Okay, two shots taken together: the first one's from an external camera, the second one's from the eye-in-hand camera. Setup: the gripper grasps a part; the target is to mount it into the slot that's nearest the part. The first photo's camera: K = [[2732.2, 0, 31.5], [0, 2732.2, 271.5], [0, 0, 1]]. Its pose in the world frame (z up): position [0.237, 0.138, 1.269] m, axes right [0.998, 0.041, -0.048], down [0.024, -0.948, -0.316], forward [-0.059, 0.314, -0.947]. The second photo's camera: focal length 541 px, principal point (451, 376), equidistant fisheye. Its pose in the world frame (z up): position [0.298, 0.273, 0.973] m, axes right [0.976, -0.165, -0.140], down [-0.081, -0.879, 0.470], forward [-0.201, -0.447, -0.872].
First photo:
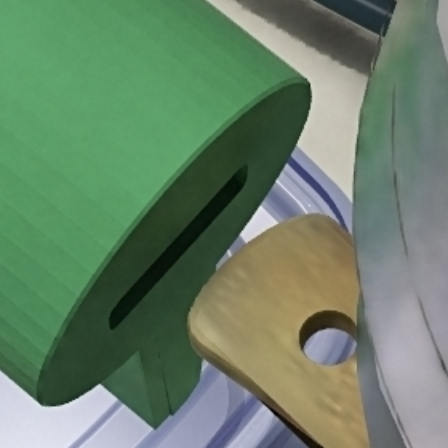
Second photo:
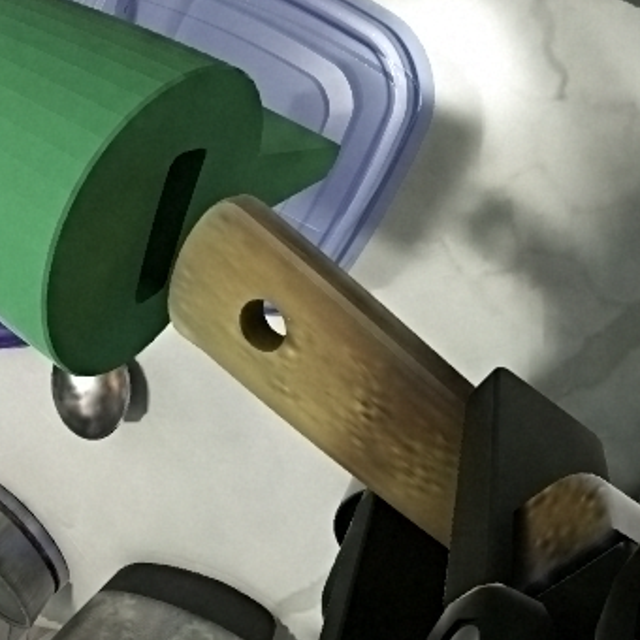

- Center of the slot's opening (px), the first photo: (179, 246)
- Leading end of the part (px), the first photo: (235, 257)
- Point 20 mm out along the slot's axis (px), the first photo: (285, 333)
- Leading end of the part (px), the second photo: (189, 246)
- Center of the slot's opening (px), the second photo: (167, 228)
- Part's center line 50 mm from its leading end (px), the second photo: (427, 447)
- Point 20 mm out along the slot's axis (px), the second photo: (257, 281)
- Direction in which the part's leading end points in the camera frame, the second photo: [-0.77, -0.64, -0.08]
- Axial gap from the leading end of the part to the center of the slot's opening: 8.4 mm
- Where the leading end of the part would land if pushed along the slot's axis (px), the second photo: (151, 224)
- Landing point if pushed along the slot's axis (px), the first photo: (190, 221)
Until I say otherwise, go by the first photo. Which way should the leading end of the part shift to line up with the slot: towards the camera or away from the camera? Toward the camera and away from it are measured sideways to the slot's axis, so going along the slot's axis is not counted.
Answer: Away
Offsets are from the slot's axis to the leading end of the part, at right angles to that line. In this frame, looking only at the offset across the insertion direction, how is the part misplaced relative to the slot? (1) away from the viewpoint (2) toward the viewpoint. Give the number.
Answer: 2
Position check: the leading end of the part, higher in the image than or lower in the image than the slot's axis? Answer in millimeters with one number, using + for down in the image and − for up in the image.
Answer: -3.9
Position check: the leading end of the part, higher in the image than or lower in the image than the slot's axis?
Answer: Higher
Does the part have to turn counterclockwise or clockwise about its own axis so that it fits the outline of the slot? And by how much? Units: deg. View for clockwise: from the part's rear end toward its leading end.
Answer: Clockwise, 0.5°
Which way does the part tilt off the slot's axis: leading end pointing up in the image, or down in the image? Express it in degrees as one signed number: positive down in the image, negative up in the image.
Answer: -5.3
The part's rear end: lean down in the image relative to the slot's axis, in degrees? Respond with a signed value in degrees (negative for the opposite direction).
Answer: 5.3
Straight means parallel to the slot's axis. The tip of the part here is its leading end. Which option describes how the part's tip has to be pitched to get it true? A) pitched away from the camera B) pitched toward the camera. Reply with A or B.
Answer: B
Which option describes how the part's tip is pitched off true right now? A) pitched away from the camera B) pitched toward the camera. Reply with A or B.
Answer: A
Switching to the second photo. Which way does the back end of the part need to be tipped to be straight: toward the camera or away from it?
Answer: The back end needs to be tipped away from the camera.
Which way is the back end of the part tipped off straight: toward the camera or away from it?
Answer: The back end is tipped toward the camera.
